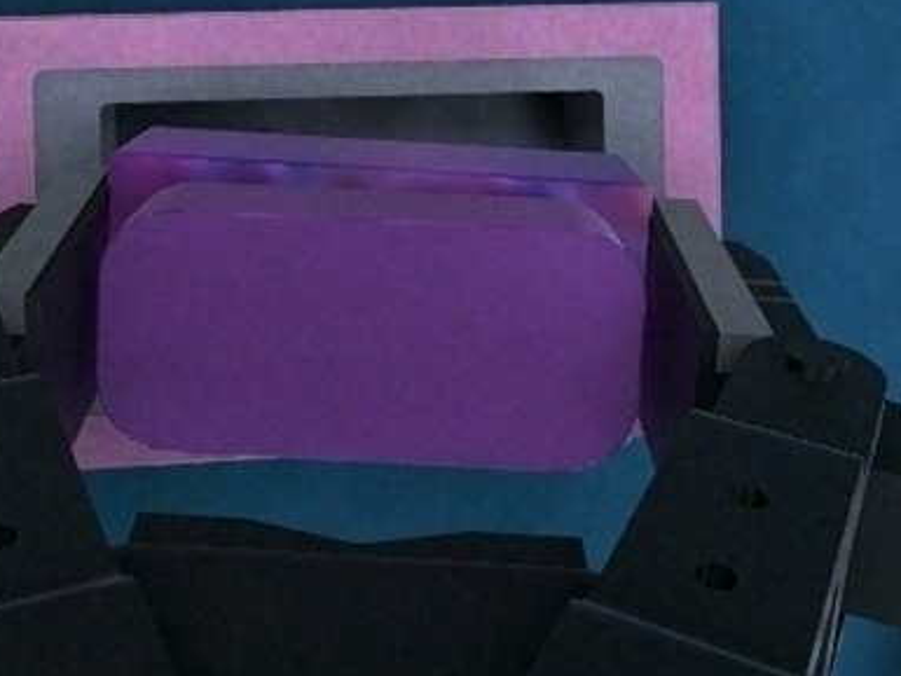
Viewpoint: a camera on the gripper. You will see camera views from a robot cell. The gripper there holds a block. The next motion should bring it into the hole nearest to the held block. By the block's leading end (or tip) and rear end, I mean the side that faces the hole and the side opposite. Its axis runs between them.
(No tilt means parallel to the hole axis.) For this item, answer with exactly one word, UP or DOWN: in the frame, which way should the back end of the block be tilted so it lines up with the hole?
UP
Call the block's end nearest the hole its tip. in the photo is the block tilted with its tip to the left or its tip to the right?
right
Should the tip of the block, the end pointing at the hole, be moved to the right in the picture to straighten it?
No
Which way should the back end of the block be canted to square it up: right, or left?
It should be canted right.
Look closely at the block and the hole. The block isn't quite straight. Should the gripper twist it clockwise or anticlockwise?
anticlockwise
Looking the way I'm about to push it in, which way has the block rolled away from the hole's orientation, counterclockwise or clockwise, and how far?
Clockwise, 4.5°.
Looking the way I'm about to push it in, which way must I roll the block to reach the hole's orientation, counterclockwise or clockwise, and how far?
Counterclockwise, 4.5°.
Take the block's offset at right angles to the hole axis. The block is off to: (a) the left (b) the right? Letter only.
b
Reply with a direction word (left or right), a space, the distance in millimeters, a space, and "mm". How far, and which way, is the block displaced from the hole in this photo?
right 2 mm
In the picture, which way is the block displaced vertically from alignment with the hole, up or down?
Down
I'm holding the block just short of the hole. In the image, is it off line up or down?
down
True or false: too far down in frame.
True
